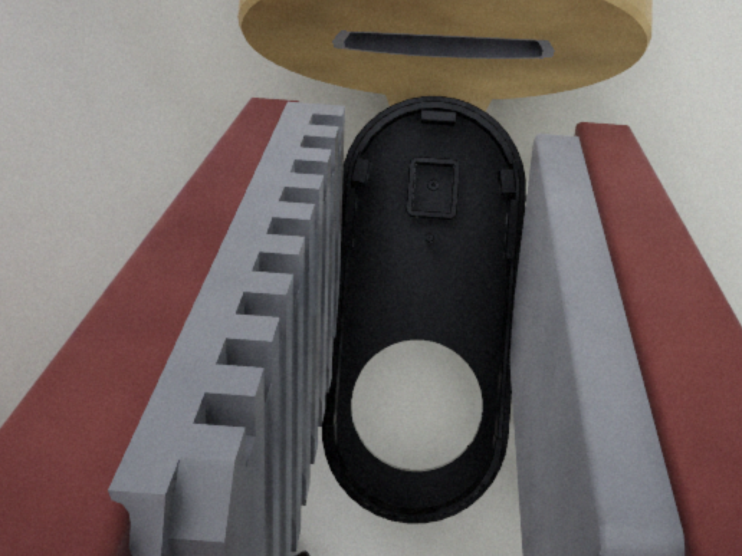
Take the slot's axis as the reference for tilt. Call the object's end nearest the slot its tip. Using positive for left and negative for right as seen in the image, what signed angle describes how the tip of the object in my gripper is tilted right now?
-2°

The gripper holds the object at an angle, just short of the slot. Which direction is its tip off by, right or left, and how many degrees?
Right, 2 degrees

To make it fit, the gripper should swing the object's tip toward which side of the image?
Left

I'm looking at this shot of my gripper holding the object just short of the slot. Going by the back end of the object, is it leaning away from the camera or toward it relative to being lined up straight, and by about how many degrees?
Away from the camera, 6°

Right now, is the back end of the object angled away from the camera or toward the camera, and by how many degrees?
Away from the camera, 6 degrees

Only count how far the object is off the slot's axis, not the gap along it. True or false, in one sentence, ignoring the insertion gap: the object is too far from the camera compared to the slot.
False, it is not too far from the camera.

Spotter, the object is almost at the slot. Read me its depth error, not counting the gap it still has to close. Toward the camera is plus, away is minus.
+2 mm

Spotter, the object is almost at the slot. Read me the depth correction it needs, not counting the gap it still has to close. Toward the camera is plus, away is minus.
-2 mm
